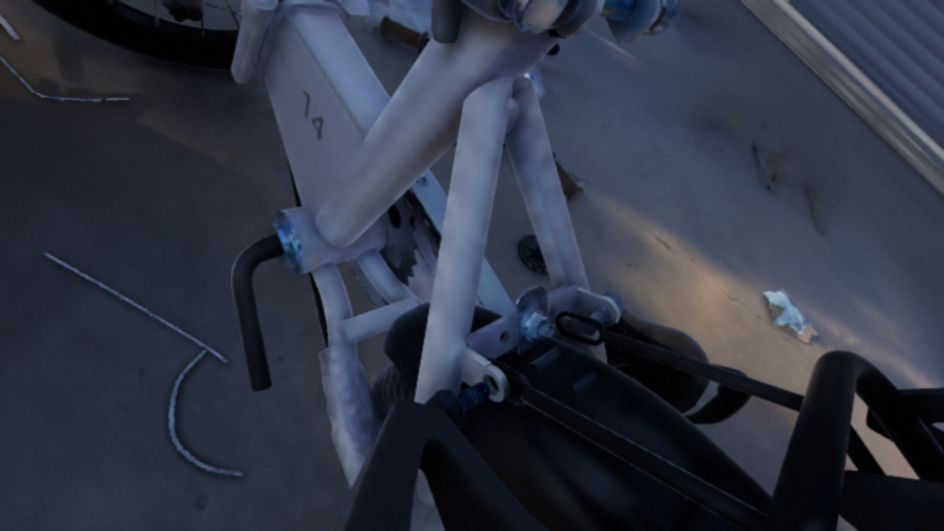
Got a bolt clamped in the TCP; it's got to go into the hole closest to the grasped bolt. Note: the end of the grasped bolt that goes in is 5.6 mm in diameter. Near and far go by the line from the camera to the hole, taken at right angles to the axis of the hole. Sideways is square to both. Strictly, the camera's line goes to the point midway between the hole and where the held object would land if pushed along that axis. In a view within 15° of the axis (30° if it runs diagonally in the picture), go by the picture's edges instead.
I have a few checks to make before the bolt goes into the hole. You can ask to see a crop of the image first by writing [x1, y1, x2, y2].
[410, 340, 540, 470]
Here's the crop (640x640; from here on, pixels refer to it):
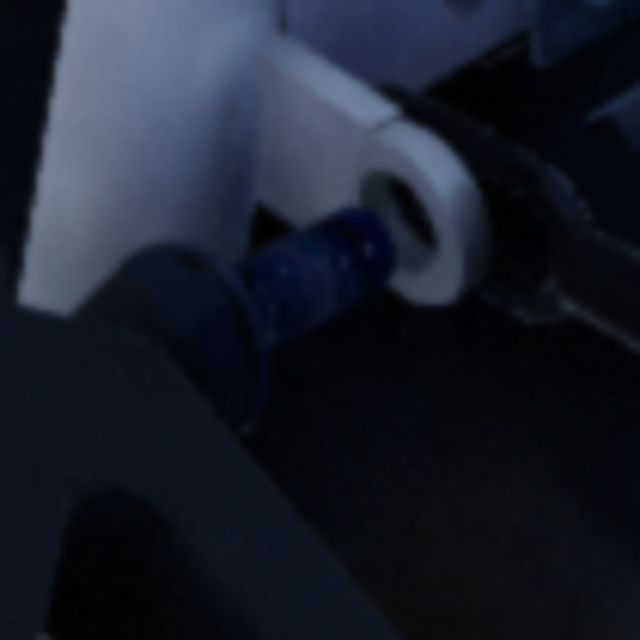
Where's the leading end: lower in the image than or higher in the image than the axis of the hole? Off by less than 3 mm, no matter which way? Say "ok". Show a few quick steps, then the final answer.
Leading end at [360, 248], hole at [397, 221]
Gap along the axis ≈ 3.4 mm
Pushed straight in, it lands at [397, 223]
Its miss has a component of 1.4 px down in the image
Scale that way ≈ 15.63 px/mm
Offset = 1.4 / 15.63 = 0.1 mm
So: ok
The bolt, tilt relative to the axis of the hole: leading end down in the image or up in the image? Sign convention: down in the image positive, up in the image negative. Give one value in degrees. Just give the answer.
3
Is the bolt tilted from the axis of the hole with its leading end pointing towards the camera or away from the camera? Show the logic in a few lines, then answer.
If it were straight, the bolt would be seen about 58° from end-on
It's seen about 41° from end-on
Its tail end leans 58 - 41 = 17° towards the camera, so its leading end points away from the camera
So: away
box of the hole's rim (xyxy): [360, 171, 437, 271]
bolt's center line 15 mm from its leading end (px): [214, 327]
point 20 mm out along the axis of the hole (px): [164, 375]
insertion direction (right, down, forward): [0.73, -0.28, 0.62]
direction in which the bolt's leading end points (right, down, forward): [0.60, -0.07, 0.80]
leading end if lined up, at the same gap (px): [360, 246]
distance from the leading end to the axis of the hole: 0.2 mm
